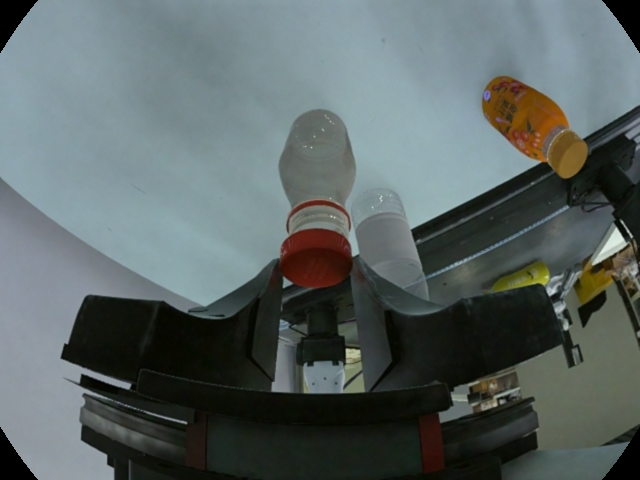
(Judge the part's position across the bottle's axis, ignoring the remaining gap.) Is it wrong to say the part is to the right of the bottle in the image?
Yes
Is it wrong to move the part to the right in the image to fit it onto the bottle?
No
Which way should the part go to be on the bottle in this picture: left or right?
right
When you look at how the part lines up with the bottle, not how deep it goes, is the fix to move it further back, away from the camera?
Yes
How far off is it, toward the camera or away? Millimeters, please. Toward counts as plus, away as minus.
+2 mm
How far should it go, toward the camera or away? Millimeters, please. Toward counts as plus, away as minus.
-2 mm
